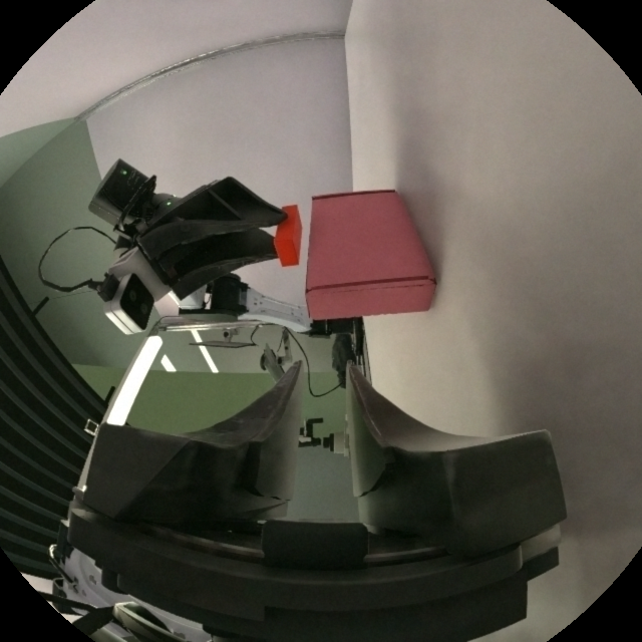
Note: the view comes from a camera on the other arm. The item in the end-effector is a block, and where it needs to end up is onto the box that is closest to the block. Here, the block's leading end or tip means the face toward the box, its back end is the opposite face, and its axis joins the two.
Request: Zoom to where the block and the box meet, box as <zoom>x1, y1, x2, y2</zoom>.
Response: <zoom>150, 130, 400, 380</zoom>
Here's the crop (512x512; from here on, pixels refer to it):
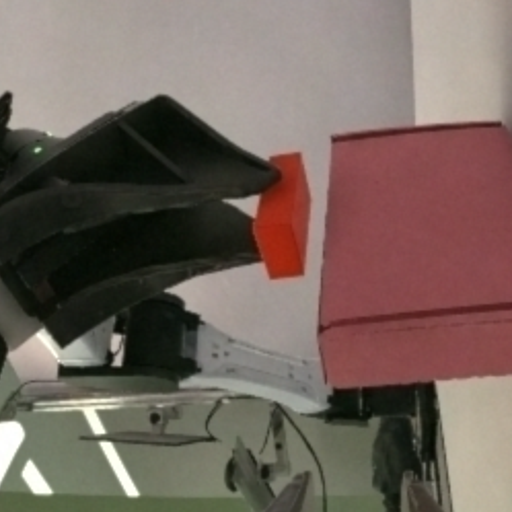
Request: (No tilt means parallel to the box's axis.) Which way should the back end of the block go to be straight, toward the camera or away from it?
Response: Toward the camera, by 2°.
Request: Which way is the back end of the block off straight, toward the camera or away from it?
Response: Away from the camera, by 2°.
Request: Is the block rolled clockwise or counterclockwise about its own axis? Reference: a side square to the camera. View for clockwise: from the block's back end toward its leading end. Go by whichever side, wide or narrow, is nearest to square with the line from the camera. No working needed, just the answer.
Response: Clockwise
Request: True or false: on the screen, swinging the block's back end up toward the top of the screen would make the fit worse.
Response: False
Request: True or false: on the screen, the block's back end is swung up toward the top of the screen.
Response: False
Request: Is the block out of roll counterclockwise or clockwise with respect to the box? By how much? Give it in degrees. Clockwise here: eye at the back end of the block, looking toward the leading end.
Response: 0 degrees
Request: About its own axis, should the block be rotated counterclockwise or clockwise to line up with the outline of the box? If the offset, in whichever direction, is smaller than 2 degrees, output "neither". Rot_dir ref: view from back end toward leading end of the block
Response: neither
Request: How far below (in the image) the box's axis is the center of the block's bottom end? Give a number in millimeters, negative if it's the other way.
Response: -12.5
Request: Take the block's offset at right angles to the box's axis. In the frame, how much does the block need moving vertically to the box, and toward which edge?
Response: 12.5 mm, toward the bottom edge
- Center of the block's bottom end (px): [302, 209]
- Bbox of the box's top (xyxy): [317, 137, 335, 388]
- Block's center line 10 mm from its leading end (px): [277, 213]
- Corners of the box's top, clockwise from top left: [330, 137], [335, 183], [326, 388], [317, 336]
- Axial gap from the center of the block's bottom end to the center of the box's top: 8.7 mm
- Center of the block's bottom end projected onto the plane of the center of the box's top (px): [325, 208]
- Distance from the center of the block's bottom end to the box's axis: 13.2 mm
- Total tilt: 3 degrees
